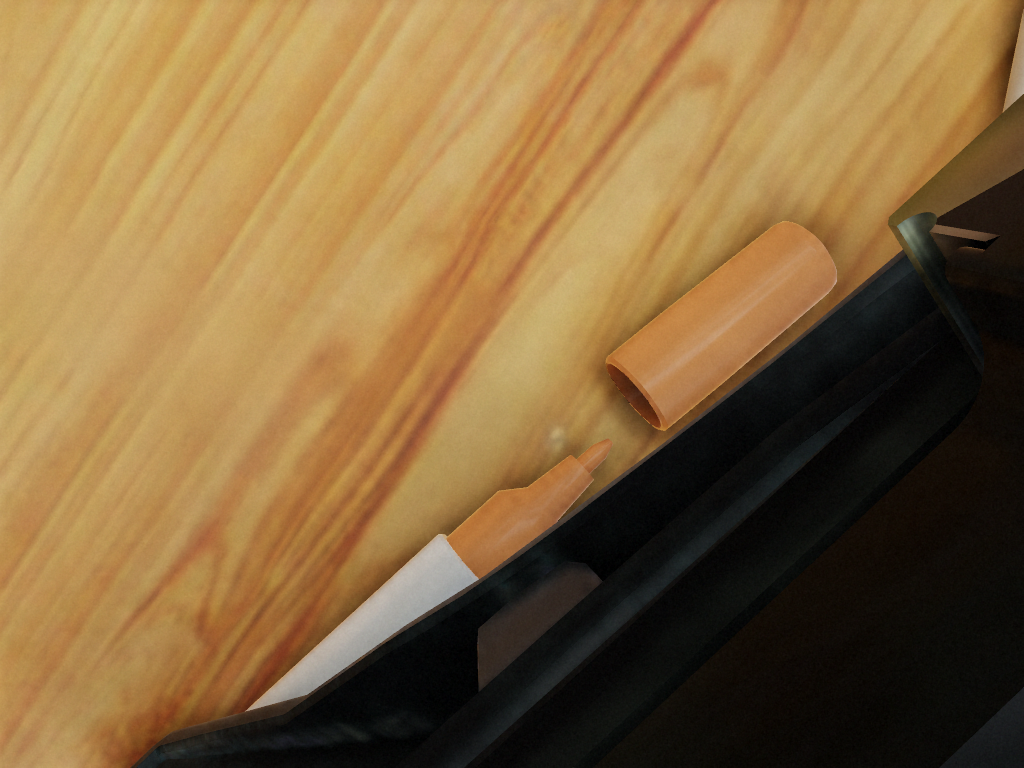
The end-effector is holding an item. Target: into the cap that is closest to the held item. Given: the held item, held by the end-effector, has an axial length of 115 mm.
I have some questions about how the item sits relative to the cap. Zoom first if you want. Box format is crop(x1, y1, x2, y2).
crop(400, 350, 740, 690)
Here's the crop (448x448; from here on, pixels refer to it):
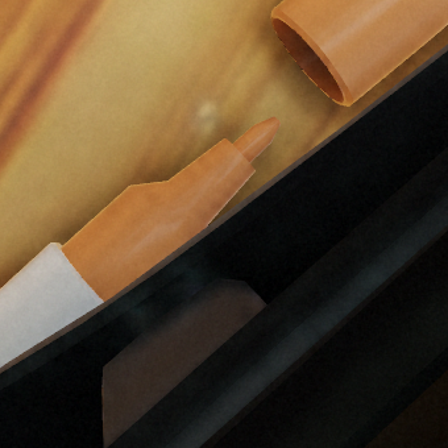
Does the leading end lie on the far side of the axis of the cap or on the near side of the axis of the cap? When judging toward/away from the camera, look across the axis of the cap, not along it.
near side
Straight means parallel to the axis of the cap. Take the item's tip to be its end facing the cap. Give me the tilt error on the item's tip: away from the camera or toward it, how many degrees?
Toward the camera, 3°
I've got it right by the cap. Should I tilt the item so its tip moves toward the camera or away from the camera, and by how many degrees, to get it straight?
Tip away from the camera, 3°
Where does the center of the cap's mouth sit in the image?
x=307, y=60
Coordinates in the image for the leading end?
x=277, y=120
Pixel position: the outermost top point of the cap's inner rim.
x=273, y=18
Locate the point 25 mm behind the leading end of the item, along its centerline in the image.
x=88, y=293
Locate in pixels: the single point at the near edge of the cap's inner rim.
x=316, y=53
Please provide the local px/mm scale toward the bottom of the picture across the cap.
10.0
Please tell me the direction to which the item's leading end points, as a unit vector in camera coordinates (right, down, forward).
[0.74, -0.67, 0.07]
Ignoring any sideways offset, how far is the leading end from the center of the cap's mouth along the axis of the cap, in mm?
6.5 mm
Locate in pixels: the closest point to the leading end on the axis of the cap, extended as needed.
x=258, y=100
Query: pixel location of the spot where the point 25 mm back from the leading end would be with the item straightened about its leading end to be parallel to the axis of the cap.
x=78, y=283
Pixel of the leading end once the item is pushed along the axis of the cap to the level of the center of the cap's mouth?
x=327, y=78
